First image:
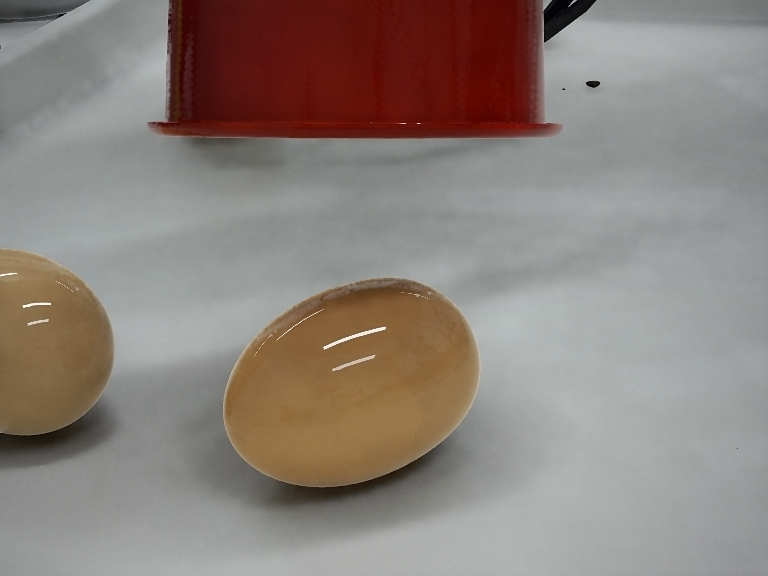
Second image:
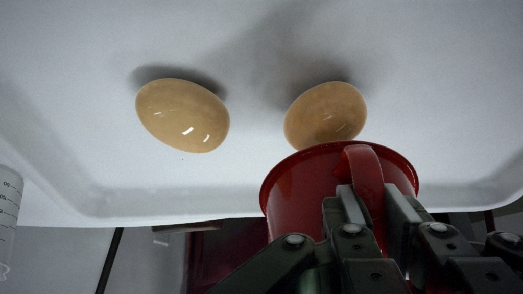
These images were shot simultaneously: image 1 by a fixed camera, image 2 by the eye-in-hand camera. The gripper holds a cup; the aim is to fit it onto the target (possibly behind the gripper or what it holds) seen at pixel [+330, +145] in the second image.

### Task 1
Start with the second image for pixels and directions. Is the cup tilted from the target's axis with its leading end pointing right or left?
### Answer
Left
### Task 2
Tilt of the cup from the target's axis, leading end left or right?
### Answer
Left
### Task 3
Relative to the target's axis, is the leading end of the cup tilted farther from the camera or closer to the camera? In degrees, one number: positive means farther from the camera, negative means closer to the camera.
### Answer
16
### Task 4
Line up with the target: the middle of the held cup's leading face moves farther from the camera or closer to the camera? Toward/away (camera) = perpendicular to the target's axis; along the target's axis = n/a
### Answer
Farther
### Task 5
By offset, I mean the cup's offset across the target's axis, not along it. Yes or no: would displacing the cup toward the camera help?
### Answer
No
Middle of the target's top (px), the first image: (362, 290)
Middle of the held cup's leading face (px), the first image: (354, 138)
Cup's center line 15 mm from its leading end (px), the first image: (355, 70)
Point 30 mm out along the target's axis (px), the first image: (356, 164)
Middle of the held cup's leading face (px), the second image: (336, 193)
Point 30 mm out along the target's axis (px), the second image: (336, 188)
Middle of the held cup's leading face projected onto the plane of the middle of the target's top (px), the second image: (329, 142)
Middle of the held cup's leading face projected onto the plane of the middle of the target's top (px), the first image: (360, 283)
